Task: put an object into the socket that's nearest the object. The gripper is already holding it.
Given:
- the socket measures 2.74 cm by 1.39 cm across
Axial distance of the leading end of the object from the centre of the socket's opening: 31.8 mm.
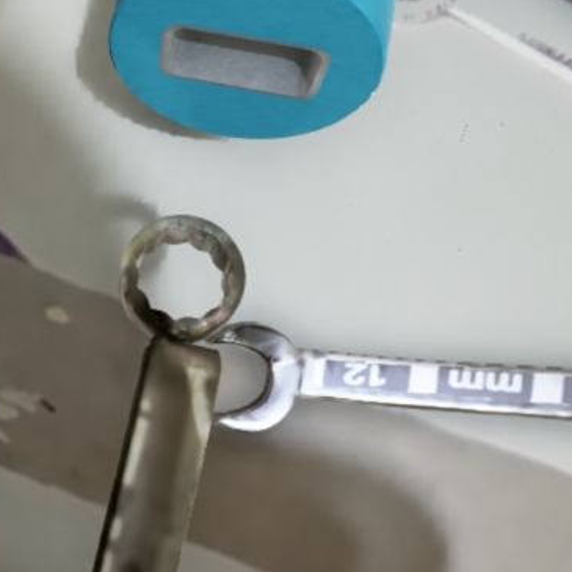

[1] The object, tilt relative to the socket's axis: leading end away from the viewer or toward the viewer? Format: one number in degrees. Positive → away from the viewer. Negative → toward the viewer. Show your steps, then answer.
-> Leading end at (192, 221)
50 mm back along its center line: (135, 493)
If it were straight, that would be at (138, 491)
The difference has a component of 3.6 px away from the viewer
At about 0.94 px/mm, that's 3.6 / 0.94 = 3.8 mm
Its tail end leans asin(3.8 / 50) = 4° that way, so its leading end points toward the viewer
So: -4

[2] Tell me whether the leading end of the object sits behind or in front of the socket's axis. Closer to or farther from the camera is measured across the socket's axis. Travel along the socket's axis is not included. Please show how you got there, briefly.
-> Leading end at (192, 221), socket at (241, 63)
Gap along the axis ≈ 31.8 mm
Pushed straight in, it lands at (223, 67)
Its miss has a component of 6.4 px away from the viewer
Scale that way ≈ 3.41 px/mm
Offset = 6.4 / 3.41 = 1.9 mm
So: Behind

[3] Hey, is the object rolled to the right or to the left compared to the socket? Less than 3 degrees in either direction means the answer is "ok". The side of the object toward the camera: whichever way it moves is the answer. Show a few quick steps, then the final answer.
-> Across its leading end, its midline runs from (162, 214) to (222, 227)
Matched to the socket, that would run from (162, 215) to (222, 227)
So it's rolled about 2° to the right
So: ok
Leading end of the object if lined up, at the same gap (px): (211, 219)
